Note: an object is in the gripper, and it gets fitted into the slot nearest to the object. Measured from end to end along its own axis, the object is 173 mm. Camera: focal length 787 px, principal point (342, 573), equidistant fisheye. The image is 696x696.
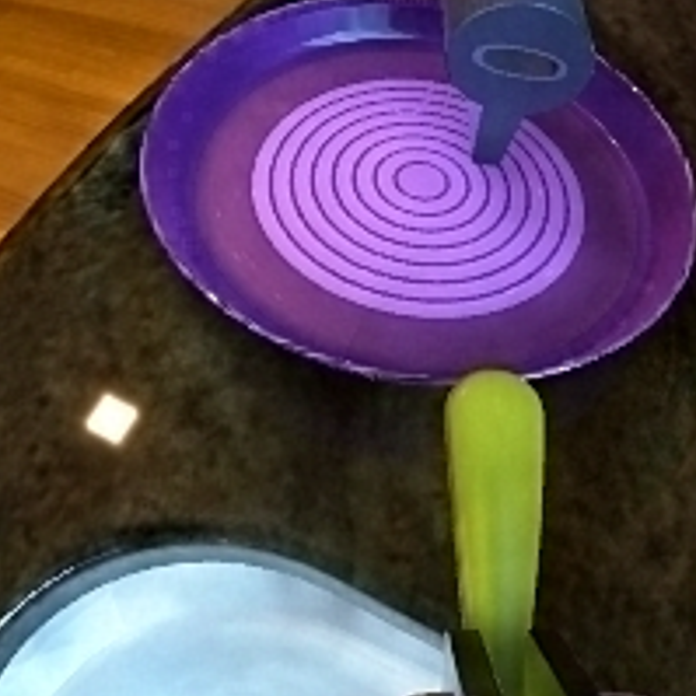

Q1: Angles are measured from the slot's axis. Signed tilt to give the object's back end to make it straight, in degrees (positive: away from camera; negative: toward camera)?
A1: -14°
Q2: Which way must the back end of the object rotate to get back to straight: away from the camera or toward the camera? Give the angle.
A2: Toward the camera, 14°
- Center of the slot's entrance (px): (520, 62)
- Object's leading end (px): (493, 369)
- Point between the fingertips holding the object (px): (497, 672)
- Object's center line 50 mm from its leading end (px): (495, 587)
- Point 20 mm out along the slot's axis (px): (526, 102)
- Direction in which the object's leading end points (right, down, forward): [0.01, -1.00, 0.03]
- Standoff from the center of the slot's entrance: 113.1 mm
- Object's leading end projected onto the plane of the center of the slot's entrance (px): (476, 65)
